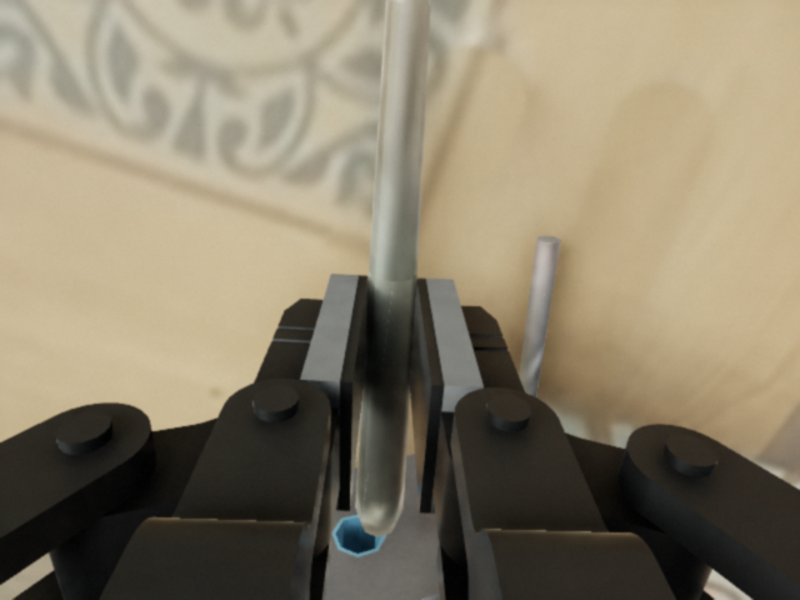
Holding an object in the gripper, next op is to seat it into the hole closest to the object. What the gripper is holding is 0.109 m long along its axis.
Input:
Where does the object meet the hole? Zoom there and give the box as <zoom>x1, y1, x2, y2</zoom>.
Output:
<zoom>240, 340, 500, 600</zoom>
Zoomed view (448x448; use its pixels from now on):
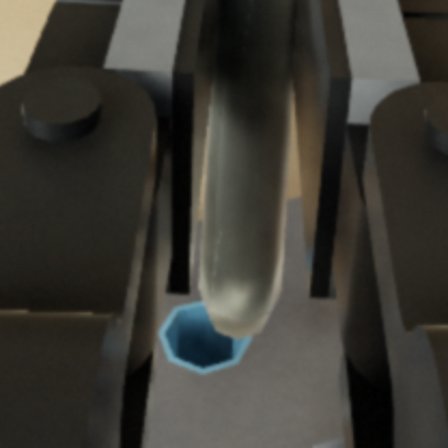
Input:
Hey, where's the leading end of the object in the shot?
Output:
(238, 314)
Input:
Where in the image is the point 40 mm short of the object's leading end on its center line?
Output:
(254, 50)
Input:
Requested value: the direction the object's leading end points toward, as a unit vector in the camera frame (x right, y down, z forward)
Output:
[-0.06, 0.91, 0.41]
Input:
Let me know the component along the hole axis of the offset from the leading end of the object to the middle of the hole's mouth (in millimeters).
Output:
8.6 mm
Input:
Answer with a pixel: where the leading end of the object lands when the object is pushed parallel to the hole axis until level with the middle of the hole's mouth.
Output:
(235, 362)
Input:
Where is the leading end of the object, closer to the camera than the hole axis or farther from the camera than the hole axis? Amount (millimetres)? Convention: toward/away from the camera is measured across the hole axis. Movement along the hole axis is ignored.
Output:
closer, 4.5 mm
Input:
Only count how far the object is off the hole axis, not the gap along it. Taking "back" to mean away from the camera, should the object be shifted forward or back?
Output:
back
